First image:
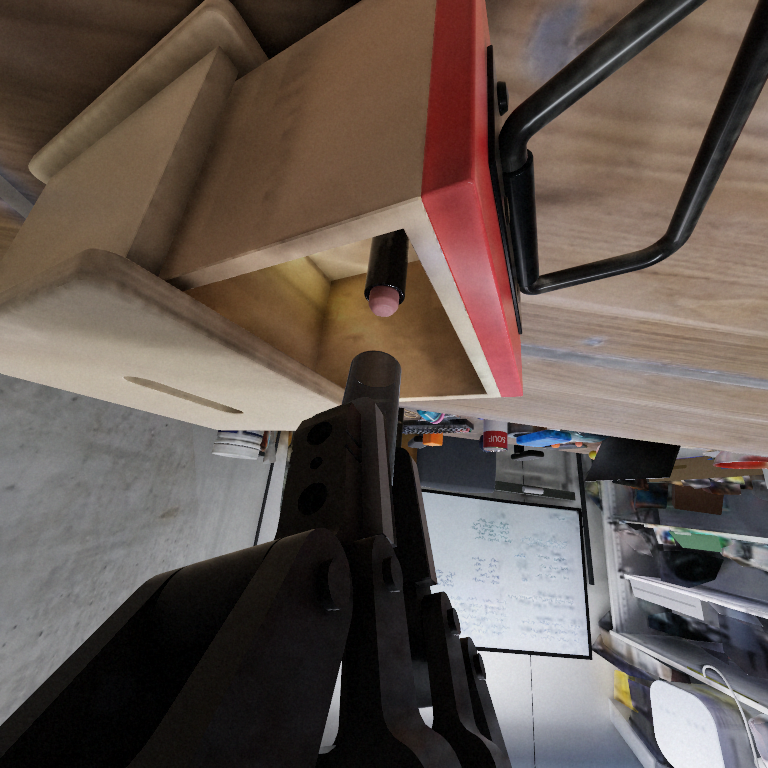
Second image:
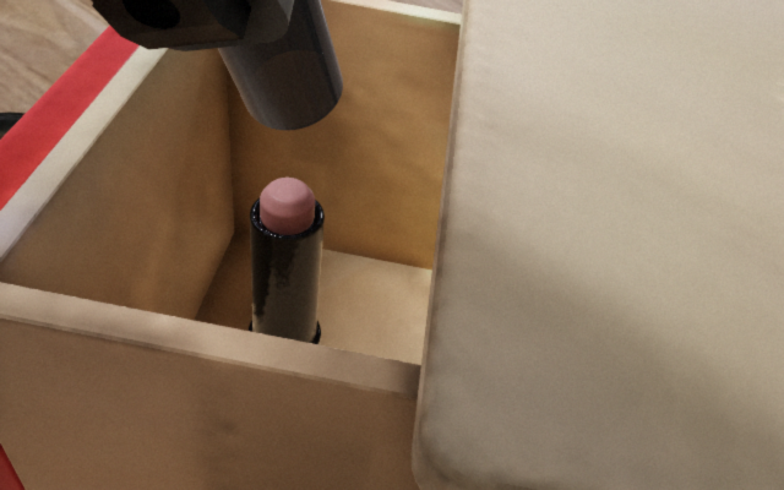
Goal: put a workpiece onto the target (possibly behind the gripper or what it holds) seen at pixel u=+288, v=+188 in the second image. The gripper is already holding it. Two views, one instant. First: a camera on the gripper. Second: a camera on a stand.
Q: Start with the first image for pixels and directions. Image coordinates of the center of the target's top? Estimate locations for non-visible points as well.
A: (382, 311)
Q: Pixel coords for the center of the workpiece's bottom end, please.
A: (375, 370)
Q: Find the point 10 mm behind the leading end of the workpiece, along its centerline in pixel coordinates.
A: (372, 390)
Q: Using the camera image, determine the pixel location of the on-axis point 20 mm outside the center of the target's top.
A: (376, 359)
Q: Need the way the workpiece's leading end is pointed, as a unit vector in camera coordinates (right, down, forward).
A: [0.09, -0.71, 0.69]
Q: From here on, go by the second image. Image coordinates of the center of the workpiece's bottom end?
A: (293, 88)
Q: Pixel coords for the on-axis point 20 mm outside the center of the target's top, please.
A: (291, 107)
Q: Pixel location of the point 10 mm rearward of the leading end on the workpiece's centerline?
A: (279, 52)
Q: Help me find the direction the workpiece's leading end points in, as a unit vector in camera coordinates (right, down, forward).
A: [0.12, 0.42, 0.90]
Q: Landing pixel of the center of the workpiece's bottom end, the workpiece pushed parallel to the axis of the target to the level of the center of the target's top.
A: (289, 187)
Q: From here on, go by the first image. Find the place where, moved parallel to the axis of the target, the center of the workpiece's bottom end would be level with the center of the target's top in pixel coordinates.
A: (382, 312)
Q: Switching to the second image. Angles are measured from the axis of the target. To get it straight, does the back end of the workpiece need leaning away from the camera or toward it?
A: Away from the camera
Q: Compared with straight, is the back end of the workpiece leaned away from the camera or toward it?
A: Toward the camera
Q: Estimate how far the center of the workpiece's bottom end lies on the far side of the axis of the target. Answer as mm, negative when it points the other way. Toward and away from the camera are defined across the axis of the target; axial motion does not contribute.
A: 1
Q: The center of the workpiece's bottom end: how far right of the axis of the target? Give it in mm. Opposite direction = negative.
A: 0
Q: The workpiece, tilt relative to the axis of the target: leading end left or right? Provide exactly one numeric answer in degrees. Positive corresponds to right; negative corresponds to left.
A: 15
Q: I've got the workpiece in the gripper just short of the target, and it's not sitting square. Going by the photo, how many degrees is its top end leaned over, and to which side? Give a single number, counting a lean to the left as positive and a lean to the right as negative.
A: 15°
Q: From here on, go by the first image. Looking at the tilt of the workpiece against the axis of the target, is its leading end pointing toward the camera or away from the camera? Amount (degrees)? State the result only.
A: Away, 25°
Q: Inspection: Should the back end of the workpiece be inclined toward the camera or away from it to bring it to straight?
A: The back end should be inclined 25° away from the camera.
